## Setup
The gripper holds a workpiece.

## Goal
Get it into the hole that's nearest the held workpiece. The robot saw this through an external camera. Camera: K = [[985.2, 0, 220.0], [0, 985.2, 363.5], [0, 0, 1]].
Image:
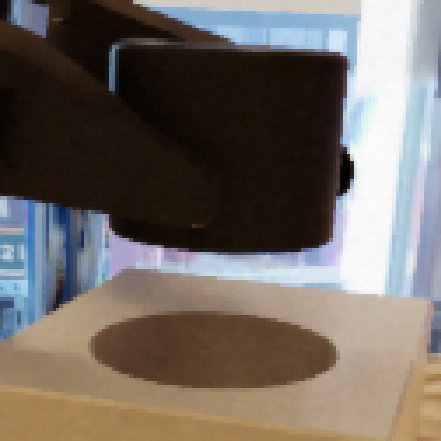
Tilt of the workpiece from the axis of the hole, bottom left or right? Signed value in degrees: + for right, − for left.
-1
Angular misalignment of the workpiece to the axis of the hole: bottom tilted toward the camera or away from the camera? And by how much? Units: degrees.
1 degree away
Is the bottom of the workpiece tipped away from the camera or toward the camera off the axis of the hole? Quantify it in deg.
1 degree away
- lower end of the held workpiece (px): (220, 228)
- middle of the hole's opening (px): (213, 346)
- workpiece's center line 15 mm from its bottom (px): (226, 117)
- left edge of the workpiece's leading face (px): (108, 222)
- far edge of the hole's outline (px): (215, 312)
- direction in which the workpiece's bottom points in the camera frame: [-0.05, 0.94, 0.33]
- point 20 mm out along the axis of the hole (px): (219, 207)
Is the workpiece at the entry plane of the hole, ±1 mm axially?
no
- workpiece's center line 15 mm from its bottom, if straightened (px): (225, 117)
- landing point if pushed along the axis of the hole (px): (215, 345)
